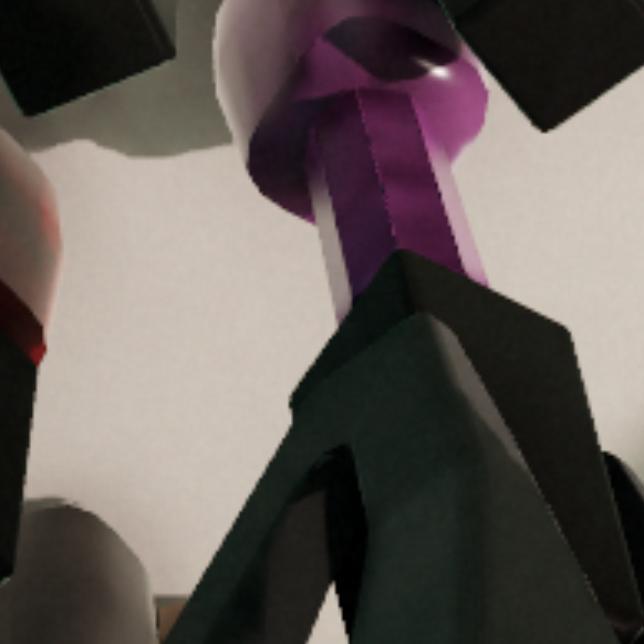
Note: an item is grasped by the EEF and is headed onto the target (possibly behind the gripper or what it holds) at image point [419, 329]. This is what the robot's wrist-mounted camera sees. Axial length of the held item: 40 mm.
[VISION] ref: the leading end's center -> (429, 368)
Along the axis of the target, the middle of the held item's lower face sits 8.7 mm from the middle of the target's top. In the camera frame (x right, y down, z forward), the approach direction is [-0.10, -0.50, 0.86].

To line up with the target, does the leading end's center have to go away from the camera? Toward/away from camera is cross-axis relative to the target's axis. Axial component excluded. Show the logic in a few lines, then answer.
Leading end at (429, 368), target at (419, 329)
Gap along the axis ≈ 8.7 mm
Pushed straight on, it lands at (415, 317)
Its miss has a component of 13.2 px toward the camera
Scale that way ≈ 8.8 px/mm
Offset = 13.2 / 8.8 = 1.5 mm
Answer: yes
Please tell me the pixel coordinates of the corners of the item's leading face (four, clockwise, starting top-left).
(397, 243), (577, 331), (459, 484), (282, 405)
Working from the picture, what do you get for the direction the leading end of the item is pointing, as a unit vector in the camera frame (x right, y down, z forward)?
[-0.10, -0.50, 0.86]
